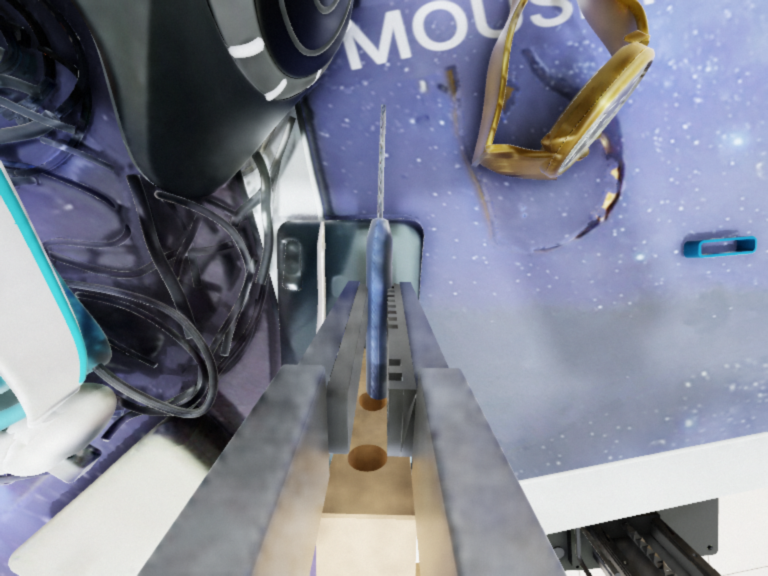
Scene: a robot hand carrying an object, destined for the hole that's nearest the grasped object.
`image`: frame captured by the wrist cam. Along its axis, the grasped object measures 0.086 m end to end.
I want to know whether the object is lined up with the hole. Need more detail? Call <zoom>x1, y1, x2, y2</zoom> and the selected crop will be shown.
<zoom>280, 230, 510, 460</zoom>
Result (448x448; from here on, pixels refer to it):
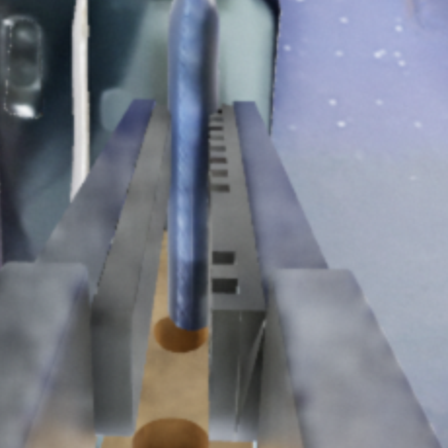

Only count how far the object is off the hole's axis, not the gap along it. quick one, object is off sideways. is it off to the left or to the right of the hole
to the right

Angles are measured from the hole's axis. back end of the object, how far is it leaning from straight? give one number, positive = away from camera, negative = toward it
-4°

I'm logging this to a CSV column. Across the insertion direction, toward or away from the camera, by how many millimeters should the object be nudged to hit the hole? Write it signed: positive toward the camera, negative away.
-5

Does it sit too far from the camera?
No.

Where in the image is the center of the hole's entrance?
[181, 332]

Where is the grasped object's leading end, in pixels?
[192, 314]

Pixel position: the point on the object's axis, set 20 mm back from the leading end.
[193, 198]

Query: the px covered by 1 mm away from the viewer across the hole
2.8

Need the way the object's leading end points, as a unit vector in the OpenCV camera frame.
[-0.01, 0.99, 0.17]

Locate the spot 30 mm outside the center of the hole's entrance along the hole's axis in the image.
[183, 164]

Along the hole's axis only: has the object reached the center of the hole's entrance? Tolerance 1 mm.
No

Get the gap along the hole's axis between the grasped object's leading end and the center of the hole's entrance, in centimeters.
0.6

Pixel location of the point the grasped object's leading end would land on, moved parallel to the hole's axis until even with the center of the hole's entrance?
[191, 346]
